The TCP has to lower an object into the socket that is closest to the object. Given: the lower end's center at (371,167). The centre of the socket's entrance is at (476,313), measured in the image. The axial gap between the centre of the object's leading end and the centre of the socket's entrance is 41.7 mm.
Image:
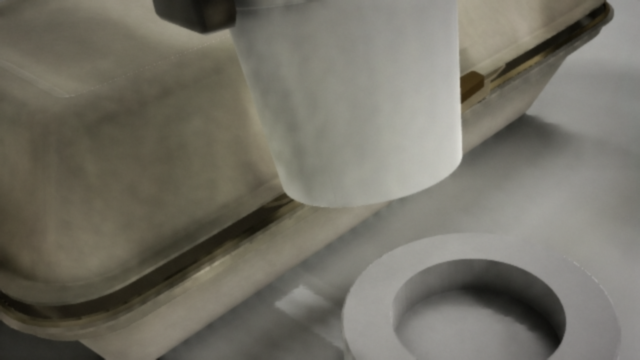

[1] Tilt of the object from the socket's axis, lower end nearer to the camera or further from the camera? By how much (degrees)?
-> Nearer, 10.4°
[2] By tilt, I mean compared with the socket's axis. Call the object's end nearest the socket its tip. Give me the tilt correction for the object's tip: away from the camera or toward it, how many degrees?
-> Away from the camera, 10.4°
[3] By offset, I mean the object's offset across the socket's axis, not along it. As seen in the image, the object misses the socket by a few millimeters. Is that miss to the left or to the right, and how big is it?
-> To the left, 21.8 mm
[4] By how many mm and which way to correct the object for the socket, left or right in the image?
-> 21.8 mm right
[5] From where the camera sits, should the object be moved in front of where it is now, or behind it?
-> behind
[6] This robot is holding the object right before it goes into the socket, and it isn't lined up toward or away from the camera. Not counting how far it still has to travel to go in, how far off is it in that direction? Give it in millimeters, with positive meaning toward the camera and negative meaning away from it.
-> +2.6 mm
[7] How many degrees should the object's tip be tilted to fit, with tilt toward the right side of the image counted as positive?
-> -7.4°
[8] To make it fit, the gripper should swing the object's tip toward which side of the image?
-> Left
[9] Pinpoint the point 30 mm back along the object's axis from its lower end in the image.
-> (343,22)
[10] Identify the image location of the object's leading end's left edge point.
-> (283,180)
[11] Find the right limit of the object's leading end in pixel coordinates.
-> (463,154)
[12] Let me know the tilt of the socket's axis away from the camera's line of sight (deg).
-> 47.3°
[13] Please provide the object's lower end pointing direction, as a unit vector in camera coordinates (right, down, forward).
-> [0.20, 0.91, 0.36]
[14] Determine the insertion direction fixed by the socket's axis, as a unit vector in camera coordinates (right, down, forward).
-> [0.09, 0.84, 0.54]
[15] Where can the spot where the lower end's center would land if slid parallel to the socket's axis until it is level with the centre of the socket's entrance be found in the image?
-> (381,320)
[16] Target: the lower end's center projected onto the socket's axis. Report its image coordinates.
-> (480,158)
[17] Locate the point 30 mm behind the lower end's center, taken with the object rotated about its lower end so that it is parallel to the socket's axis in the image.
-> (362,28)
